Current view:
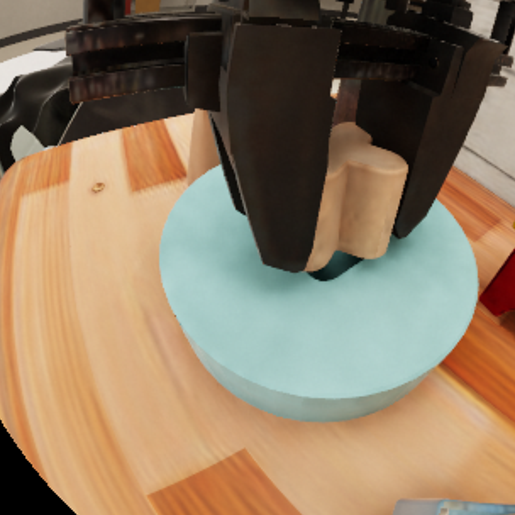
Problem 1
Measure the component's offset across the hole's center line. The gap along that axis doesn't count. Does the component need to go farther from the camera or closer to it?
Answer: Farther from the camera, by 2.8 mm.
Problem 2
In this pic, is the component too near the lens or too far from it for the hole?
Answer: Too near
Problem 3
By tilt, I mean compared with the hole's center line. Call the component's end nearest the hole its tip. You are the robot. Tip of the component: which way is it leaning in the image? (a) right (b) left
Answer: a
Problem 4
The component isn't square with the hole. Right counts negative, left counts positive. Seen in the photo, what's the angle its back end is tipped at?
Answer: 2.8°
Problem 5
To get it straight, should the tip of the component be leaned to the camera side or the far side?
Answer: Lean it 4.1° to the far side.
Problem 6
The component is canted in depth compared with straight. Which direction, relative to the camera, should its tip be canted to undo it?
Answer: Away from the camera
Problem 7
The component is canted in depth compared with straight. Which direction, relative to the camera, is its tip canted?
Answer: Toward the camera
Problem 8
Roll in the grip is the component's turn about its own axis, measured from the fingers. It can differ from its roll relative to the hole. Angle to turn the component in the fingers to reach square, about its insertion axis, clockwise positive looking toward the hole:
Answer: -10.2°
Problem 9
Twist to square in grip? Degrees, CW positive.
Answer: -10.2°
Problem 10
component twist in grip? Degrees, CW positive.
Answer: +10.2°
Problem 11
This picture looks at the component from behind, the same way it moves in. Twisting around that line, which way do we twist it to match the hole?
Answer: Counterclockwise.
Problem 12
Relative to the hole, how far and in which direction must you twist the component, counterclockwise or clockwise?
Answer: Twist it 22.8° counterclockwise.
